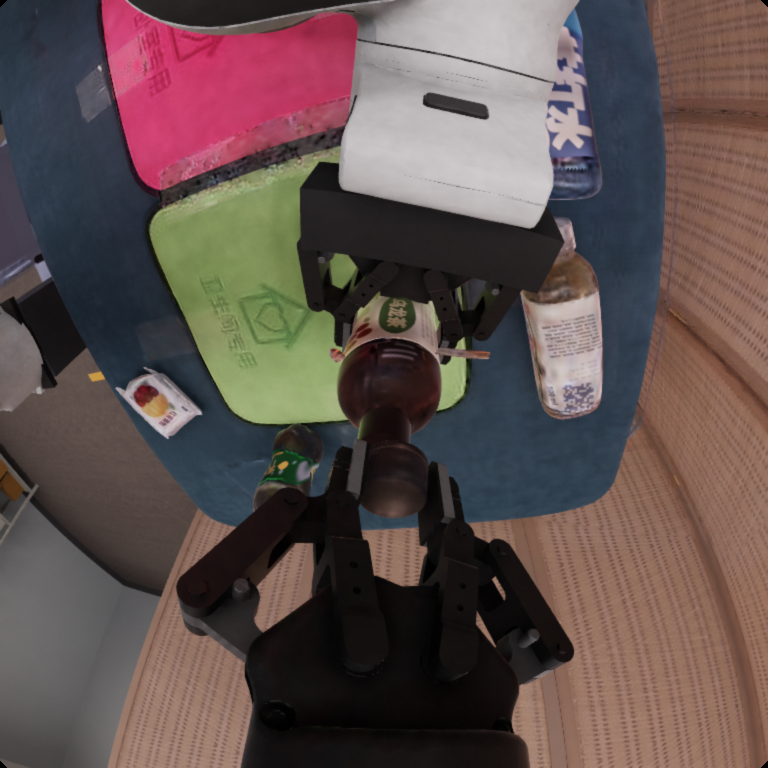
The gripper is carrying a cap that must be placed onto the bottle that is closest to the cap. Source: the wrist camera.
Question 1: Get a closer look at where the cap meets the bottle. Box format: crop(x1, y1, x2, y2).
crop(320, 390, 460, 530)
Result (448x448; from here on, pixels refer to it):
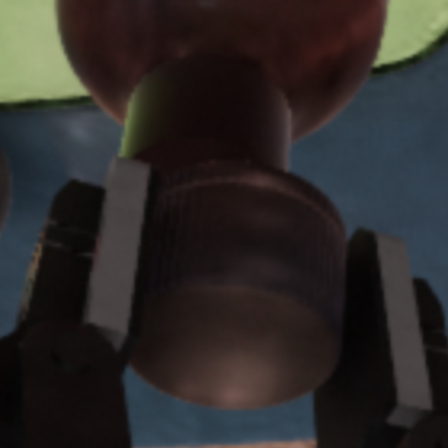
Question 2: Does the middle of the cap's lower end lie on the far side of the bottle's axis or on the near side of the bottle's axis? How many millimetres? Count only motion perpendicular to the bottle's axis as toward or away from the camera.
Near side, 2.5 mm
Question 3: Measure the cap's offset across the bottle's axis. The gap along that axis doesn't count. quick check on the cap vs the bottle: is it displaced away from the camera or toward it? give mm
toward the camera, 2.5 mm
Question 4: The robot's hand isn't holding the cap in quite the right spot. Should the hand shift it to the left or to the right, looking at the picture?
It should shift it to the left.
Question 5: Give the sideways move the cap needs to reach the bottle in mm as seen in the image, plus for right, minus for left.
-6.6 mm
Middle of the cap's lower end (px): [239, 233]
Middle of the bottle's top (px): [200, 201]
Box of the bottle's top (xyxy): [113, 139, 287, 256]
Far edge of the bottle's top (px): [195, 257]
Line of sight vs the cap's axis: 49°
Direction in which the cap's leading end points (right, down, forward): [0.09, -0.60, 0.80]
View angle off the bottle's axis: 48°
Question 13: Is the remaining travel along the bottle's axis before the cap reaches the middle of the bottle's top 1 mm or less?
No
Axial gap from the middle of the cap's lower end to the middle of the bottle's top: 8.2 mm
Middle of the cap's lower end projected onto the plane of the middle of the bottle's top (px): [242, 194]
